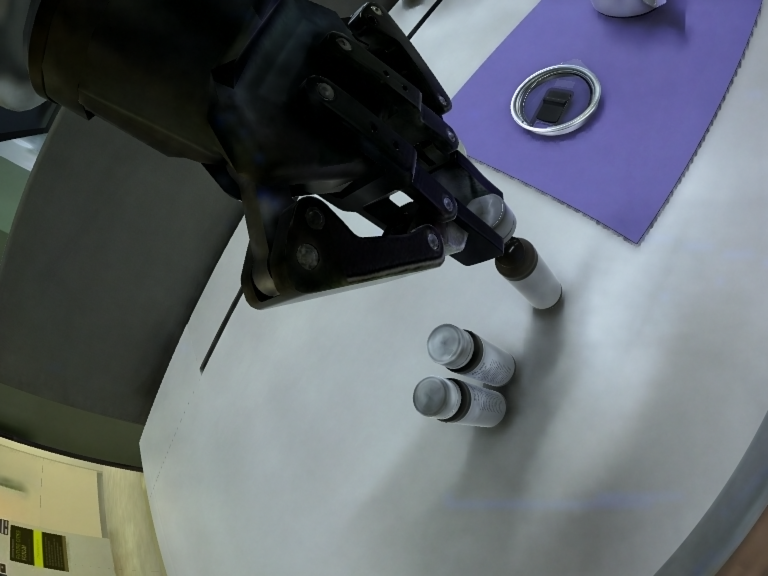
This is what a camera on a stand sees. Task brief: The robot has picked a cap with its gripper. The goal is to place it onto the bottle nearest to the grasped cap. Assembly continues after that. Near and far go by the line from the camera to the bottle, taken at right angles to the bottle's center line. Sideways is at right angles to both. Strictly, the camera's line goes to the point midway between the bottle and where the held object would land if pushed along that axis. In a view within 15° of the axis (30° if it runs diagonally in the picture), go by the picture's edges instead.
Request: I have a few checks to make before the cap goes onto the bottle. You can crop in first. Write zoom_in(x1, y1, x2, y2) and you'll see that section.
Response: zoom_in(470, 200, 570, 300)
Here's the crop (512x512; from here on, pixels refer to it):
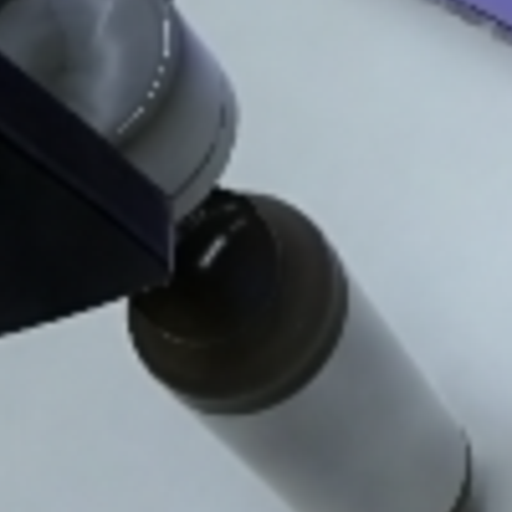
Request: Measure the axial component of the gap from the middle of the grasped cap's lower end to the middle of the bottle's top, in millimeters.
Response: 26 mm
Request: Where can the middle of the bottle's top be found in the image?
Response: (193, 255)
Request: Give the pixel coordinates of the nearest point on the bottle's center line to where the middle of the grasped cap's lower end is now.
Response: (84, 135)
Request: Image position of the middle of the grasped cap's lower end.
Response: (131, 139)
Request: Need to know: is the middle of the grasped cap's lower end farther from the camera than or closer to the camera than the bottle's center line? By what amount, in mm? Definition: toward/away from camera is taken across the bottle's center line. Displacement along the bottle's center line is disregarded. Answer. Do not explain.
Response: closer, 4 mm
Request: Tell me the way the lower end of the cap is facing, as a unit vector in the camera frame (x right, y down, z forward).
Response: [0.63, 0.35, 0.69]
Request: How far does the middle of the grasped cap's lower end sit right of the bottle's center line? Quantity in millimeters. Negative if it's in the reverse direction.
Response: 3
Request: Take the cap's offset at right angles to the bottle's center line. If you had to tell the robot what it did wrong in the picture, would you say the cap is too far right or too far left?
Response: I'd say it's too far right.
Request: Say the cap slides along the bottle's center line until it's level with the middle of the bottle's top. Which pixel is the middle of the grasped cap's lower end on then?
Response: (236, 261)
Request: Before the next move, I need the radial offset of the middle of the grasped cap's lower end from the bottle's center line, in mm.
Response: 5 mm
